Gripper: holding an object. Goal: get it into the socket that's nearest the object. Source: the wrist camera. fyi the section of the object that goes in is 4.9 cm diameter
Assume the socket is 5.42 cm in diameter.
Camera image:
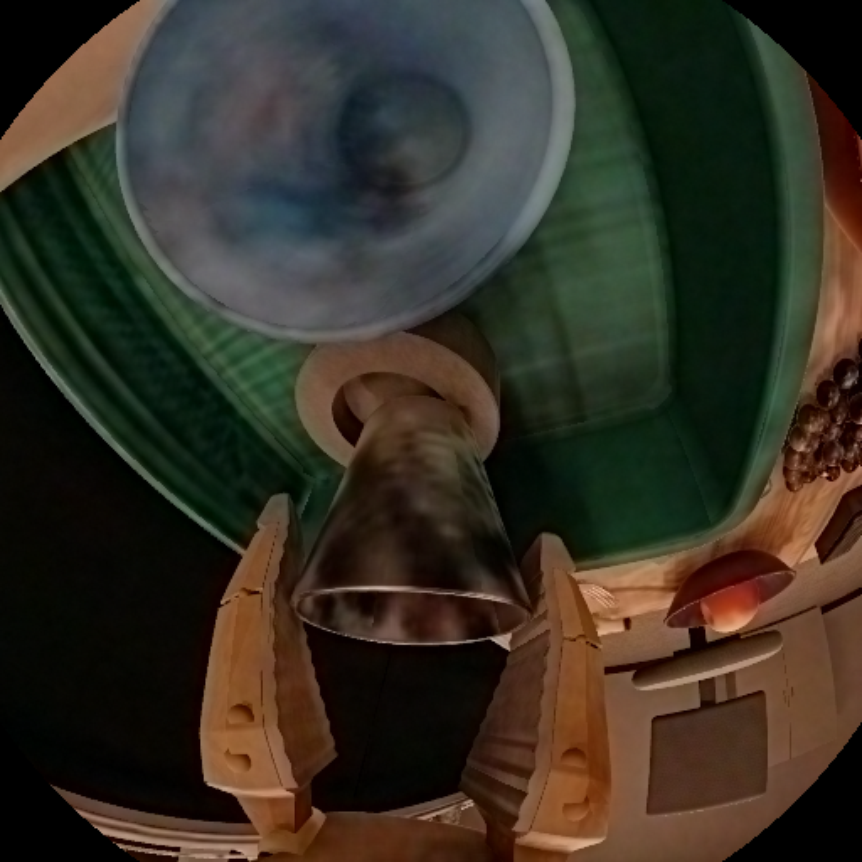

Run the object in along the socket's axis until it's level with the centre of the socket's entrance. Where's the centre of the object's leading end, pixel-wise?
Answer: [420, 426]

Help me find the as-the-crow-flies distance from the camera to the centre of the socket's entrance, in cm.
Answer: 15.2 cm

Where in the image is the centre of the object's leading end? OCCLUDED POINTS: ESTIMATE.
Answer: [418, 433]

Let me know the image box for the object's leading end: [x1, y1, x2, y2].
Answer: [365, 393, 472, 466]

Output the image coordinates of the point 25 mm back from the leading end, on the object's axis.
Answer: [416, 483]

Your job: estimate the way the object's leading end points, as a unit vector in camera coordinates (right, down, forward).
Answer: [0.01, -0.72, 0.69]

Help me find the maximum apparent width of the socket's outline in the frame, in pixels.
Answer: 127

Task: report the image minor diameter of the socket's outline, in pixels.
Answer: 88

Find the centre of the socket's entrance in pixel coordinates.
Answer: [392, 423]

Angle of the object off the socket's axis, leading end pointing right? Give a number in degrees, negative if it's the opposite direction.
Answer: -7

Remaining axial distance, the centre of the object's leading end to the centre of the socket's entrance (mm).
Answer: 4.3 mm

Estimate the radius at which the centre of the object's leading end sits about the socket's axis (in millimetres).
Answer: 12.0
